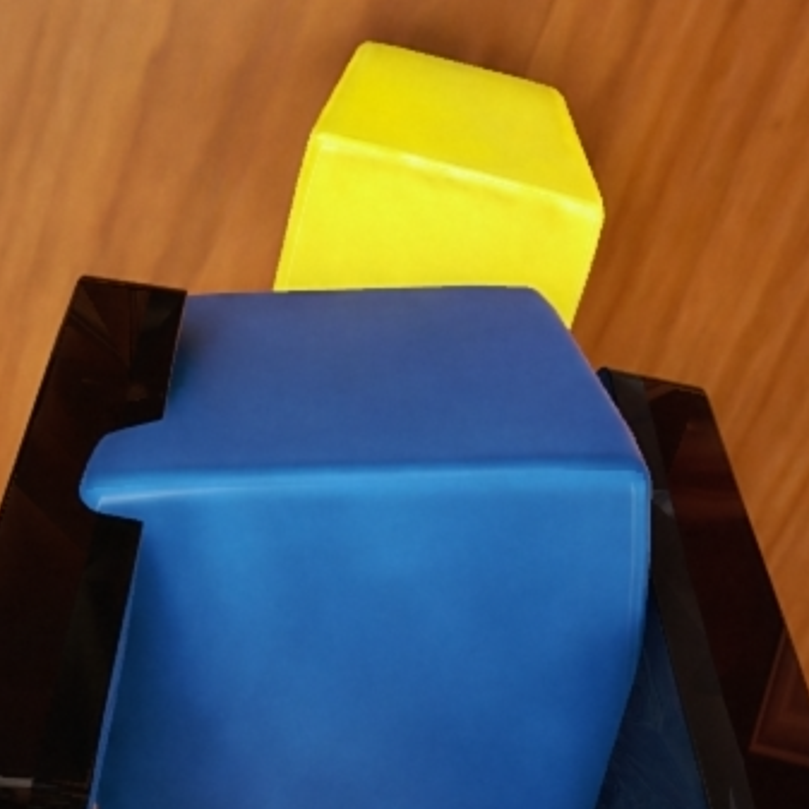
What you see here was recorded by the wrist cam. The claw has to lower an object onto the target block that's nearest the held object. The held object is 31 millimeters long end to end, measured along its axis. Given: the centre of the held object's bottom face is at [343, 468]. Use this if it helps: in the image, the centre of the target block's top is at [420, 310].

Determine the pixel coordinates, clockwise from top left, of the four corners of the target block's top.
[308, 129], [613, 206], [524, 477], [244, 404]
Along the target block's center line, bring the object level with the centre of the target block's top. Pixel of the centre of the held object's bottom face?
[369, 336]
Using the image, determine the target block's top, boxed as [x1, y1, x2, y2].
[244, 129, 613, 477]
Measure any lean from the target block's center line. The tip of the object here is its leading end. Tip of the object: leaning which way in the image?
Left
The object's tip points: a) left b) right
a
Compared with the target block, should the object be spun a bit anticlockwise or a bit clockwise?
clockwise
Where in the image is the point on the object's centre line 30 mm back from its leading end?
[363, 718]
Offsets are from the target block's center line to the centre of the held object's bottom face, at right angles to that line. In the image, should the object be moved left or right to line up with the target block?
Right
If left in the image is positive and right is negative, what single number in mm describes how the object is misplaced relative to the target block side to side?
+4 mm
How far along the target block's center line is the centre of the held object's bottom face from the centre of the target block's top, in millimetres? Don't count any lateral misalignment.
27 mm
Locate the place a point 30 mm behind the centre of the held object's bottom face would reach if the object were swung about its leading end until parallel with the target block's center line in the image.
[291, 727]
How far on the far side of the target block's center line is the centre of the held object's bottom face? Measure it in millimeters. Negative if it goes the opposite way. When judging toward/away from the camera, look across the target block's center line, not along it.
4
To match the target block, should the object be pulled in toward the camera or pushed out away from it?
Pulled in
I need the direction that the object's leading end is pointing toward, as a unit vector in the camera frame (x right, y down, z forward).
[-0.01, -0.31, 0.95]
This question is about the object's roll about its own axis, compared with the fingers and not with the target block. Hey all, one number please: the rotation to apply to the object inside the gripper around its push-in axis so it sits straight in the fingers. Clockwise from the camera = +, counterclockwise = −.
13°
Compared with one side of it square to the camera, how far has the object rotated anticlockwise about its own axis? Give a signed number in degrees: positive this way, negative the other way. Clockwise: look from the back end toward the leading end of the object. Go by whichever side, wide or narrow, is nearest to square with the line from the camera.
-4
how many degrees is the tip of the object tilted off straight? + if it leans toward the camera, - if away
-2°
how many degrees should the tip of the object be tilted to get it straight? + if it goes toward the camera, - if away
+2°
